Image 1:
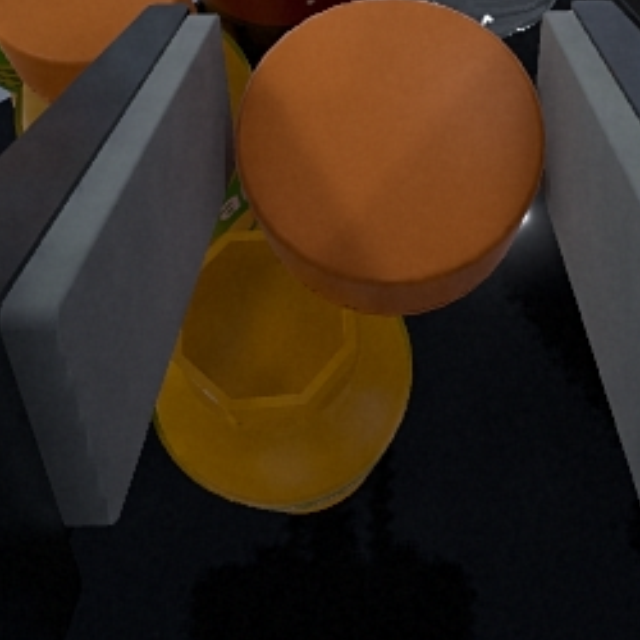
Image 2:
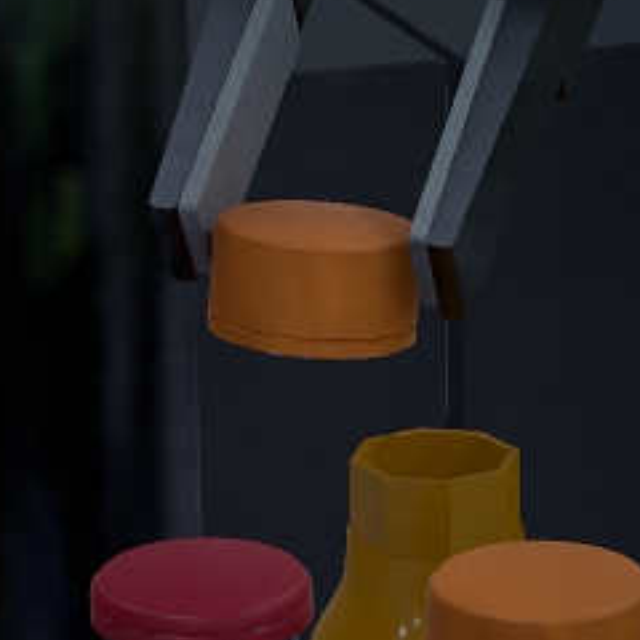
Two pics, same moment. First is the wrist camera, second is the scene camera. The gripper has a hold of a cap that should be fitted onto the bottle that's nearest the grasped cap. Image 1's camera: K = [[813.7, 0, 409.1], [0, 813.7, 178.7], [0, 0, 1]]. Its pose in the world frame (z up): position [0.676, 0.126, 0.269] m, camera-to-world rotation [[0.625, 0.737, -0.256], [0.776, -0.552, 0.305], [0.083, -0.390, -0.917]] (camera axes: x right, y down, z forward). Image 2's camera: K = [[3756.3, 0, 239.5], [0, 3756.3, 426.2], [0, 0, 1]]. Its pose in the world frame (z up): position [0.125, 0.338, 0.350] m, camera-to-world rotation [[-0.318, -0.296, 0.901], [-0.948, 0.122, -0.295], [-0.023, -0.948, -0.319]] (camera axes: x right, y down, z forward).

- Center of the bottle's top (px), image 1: (263, 315)
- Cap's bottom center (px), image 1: (391, 183)
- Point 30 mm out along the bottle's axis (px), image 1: (241, 248)
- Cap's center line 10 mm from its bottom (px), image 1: (390, 155)
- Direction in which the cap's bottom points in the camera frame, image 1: [-0.02, 0.32, 0.95]
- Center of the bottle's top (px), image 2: (434, 454)
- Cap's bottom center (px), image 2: (311, 334)
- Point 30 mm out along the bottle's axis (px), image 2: (433, 272)
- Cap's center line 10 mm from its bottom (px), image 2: (315, 271)
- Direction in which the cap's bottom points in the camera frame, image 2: [-0.06, 0.96, 0.27]
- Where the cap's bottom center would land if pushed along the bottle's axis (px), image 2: (313, 467)
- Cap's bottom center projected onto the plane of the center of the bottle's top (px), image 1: (381, 241)

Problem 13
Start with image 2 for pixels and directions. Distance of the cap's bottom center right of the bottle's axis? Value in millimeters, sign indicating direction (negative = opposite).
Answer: -19.1

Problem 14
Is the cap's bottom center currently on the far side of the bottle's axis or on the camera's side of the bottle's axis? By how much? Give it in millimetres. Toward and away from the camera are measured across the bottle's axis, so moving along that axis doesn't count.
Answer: 5.6 mm to the camera's side

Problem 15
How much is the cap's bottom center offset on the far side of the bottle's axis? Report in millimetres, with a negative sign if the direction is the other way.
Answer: -5.6

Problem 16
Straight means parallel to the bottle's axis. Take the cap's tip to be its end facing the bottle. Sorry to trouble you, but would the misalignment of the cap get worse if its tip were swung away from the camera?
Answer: No

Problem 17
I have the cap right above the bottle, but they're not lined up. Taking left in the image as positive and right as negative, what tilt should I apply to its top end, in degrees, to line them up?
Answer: 5°

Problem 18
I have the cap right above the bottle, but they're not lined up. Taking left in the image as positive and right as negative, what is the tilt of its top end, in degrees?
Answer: -5°
